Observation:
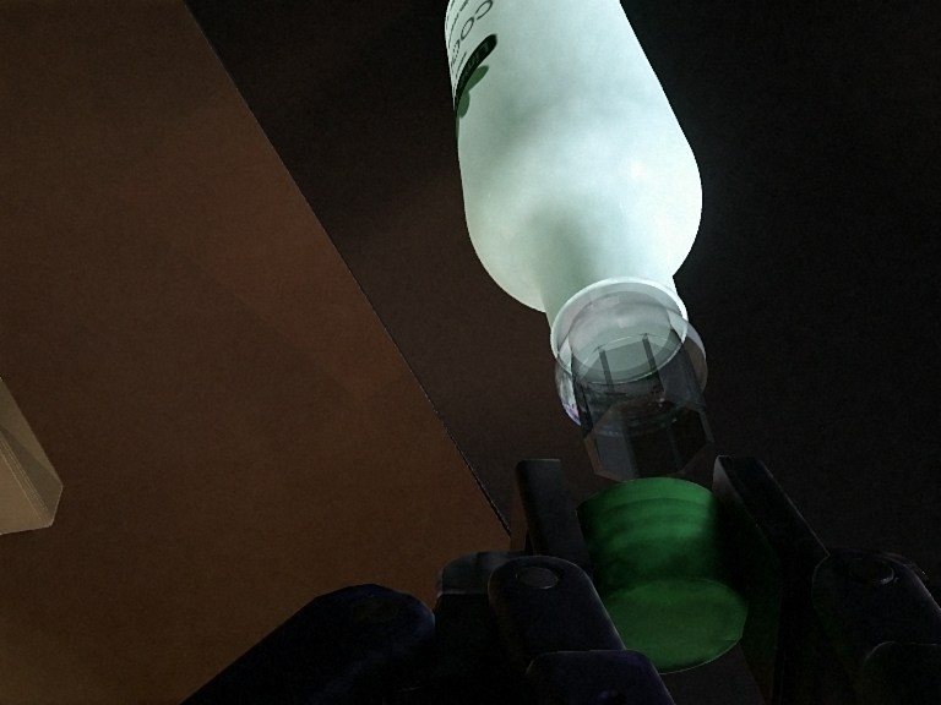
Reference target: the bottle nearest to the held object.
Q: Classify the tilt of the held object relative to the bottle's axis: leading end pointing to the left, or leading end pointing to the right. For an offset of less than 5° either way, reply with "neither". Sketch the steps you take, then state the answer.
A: Leading end at (643, 528)
10 mm back along its center line: (654, 585)
If it were straight, that would be at (657, 582)
The difference has a component of 3.2 px to the left
At about 7.04 px/mm, that's 3.2 / 7.04 = 0.5 mm
Its rear end leans asin(0.5 / 10) = 3° that way, so its leading end points to the right
Answer: neither
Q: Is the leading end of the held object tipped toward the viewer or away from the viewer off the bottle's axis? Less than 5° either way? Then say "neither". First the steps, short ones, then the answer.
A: Leading end at (643, 528)
10 mm back along its center line: (654, 585)
If it were straight, that would be at (657, 582)
The difference has a component of 2.5 px away from the viewer
At about 4.3 px/mm, that's 2.5 / 4.3 = 0.6 mm
Its rear end leans asin(0.6 / 10) = 3° that way, so its leading end points toward the viewer
Answer: neither
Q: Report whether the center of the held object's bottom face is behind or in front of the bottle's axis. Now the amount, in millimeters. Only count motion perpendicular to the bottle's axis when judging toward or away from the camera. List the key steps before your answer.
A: Leading end at (643, 528), bottle at (650, 440)
Gap along the axis ≈ 14.9 mm
Pushed straight on, it lands at (626, 458)
Its miss has a component of 11.1 px away from the viewer
Scale that way ≈ 4.35 px/mm
Offset = 11.1 / 4.35 = 2.6 mm
Answer: 2.6 mm behind
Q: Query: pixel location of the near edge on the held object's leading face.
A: (628, 476)
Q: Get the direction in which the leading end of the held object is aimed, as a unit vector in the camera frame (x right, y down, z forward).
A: [-0.04, -0.69, 0.72]
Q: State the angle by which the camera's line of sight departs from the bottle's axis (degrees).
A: 46
